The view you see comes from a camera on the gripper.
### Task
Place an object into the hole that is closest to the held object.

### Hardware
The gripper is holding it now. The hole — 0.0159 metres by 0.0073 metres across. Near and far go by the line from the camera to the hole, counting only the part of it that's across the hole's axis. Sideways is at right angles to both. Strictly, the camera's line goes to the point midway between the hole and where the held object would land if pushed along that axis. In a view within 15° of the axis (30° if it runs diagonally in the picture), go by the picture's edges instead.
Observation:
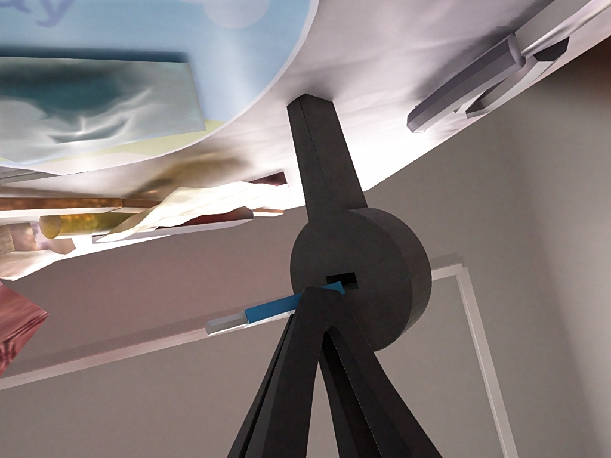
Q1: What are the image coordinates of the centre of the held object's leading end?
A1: [335, 292]
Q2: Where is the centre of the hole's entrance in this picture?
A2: [341, 282]
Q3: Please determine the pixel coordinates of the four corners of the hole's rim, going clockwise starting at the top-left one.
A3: [325, 276], [354, 271], [358, 289], [329, 292]
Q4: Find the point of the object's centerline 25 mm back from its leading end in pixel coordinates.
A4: [283, 307]
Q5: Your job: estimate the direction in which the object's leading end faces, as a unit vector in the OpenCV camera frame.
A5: [0.80, -0.10, 0.60]
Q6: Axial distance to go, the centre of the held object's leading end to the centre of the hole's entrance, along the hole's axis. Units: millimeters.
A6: 9.9 mm
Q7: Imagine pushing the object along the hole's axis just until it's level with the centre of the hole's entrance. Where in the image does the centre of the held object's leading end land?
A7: [349, 285]
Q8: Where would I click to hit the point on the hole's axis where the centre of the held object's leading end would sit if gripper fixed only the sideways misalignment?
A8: [327, 288]
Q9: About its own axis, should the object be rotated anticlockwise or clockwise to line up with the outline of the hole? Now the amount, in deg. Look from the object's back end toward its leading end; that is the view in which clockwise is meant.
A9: 17.2° clockwise
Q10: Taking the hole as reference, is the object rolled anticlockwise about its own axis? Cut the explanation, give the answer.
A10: yes
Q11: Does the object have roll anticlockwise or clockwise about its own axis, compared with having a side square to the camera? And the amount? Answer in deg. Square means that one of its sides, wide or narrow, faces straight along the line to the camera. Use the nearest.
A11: 8.9° anticlockwise
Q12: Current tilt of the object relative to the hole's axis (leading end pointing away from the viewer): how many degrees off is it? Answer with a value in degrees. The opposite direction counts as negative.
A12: -10.7
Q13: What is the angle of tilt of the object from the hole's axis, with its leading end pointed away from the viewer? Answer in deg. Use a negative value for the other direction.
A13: -10.7
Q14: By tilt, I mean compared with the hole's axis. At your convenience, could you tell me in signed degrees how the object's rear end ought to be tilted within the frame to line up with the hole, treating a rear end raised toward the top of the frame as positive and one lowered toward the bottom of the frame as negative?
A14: -6.2°
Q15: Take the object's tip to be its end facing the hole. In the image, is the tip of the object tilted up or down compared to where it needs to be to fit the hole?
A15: down
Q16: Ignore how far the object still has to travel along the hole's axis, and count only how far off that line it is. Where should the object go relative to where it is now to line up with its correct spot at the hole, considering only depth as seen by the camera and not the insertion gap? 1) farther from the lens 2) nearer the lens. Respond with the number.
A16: 1
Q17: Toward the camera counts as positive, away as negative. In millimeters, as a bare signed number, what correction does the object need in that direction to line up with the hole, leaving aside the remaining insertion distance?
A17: -3.0
